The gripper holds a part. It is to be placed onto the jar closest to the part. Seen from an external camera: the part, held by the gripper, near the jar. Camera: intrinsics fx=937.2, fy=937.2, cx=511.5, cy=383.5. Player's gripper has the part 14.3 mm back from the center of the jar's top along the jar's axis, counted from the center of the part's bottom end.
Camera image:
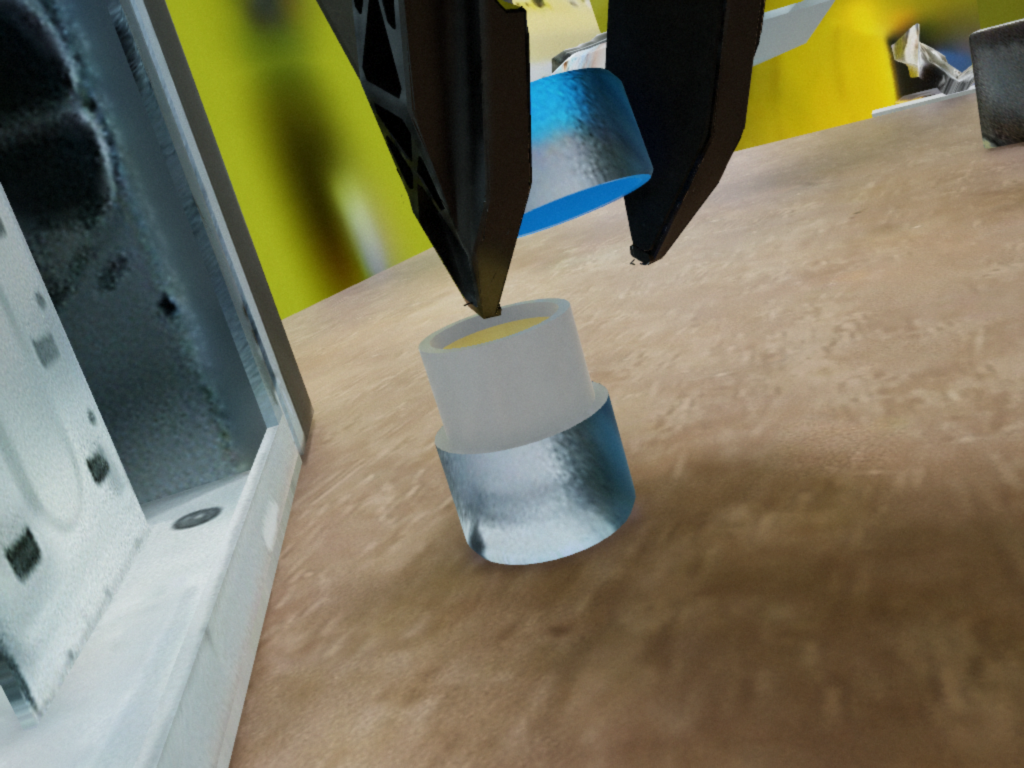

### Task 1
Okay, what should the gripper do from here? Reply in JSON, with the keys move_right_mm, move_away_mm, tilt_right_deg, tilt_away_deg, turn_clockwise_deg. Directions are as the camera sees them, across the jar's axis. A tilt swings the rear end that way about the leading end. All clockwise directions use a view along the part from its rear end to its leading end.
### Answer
{"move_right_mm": -17.0, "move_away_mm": -7.6, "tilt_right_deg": 4, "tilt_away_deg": -15, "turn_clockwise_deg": 0}

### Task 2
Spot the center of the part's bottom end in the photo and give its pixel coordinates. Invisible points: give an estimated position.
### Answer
(564, 210)

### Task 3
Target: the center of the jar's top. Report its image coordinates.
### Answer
(493, 324)

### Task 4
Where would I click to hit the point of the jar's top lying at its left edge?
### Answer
(417, 346)

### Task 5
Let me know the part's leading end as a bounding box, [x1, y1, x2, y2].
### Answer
[474, 172, 655, 245]

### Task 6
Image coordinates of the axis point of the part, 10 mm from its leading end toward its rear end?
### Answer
(544, 156)

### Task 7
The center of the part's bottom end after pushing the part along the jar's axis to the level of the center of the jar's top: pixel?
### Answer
(585, 289)

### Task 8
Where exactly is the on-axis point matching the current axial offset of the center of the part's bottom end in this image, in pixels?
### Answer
(469, 243)

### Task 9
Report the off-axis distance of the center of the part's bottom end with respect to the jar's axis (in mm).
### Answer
18.6
